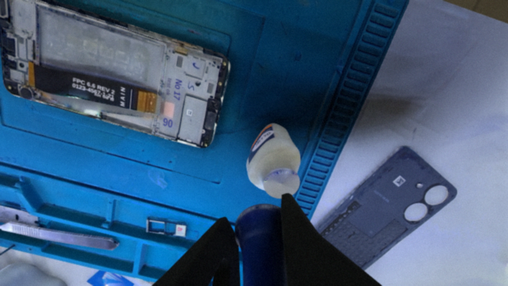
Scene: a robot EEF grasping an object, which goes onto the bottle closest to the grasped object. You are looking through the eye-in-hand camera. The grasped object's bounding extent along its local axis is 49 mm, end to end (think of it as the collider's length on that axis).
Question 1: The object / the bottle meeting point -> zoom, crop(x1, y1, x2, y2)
crop(170, 116, 340, 286)
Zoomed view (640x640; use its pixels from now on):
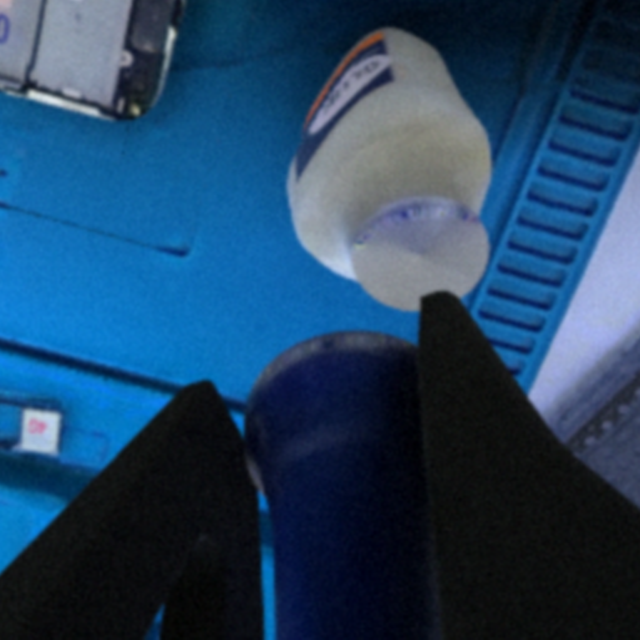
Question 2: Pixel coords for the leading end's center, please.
x=351, y=412
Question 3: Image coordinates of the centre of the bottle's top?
x=420, y=256
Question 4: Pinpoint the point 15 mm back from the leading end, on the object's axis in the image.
x=357, y=525
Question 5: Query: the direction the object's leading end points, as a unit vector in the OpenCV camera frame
[0.01, -0.29, 0.96]
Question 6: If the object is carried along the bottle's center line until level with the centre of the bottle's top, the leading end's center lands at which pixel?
x=347, y=308
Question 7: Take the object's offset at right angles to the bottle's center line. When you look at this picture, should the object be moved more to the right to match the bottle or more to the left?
right
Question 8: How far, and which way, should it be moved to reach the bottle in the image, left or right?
10.2 mm right
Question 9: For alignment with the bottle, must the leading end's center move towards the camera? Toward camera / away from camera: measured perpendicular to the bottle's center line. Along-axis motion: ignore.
Yes
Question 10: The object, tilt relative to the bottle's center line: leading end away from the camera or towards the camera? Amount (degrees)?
0°
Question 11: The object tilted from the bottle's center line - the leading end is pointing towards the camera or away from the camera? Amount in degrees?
0°
